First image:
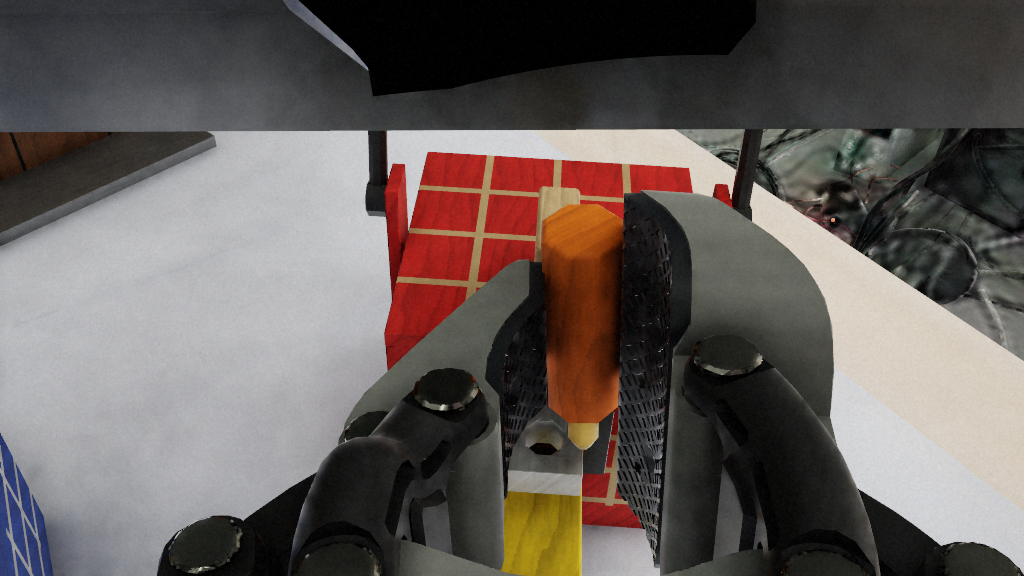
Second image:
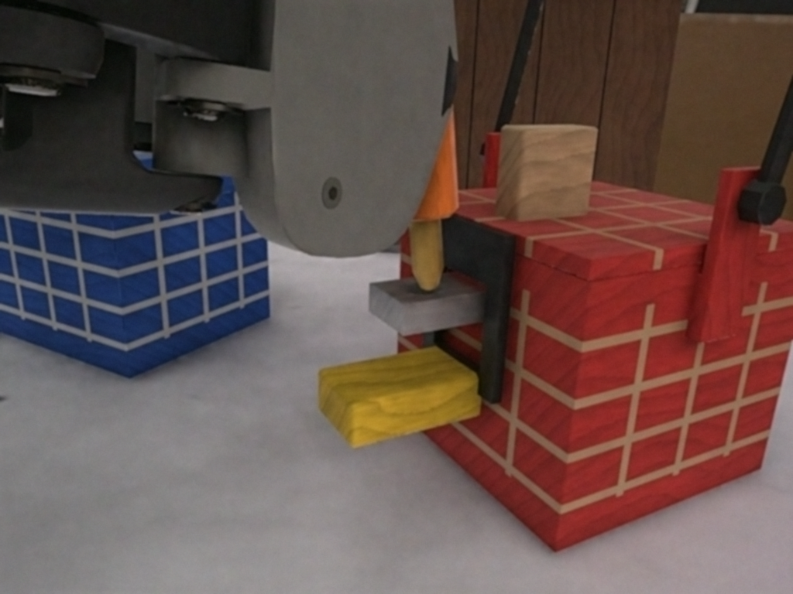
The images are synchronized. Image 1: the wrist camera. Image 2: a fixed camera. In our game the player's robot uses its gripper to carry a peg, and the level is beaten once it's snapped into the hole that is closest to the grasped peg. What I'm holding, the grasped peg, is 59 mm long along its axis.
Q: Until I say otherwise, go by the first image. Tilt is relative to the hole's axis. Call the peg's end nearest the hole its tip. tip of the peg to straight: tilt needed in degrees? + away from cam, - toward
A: -5°

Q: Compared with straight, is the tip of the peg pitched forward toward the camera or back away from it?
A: The tip is pitched back away from the camera.

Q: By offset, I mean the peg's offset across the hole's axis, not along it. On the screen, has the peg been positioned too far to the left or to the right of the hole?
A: It has been positioned too far to the right.

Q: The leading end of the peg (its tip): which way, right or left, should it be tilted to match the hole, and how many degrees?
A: Left, 5°

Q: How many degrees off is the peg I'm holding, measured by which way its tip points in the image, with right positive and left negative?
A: 5°

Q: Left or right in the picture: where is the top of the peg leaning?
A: Left

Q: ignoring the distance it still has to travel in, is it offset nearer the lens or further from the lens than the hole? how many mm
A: nearer the lens, 2.5 mm

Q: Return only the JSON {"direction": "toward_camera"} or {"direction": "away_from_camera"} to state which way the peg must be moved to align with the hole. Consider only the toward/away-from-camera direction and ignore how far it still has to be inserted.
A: {"direction": "away_from_camera"}

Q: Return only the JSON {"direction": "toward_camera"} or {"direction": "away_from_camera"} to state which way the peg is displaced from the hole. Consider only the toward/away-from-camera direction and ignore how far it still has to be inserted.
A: {"direction": "toward_camera"}
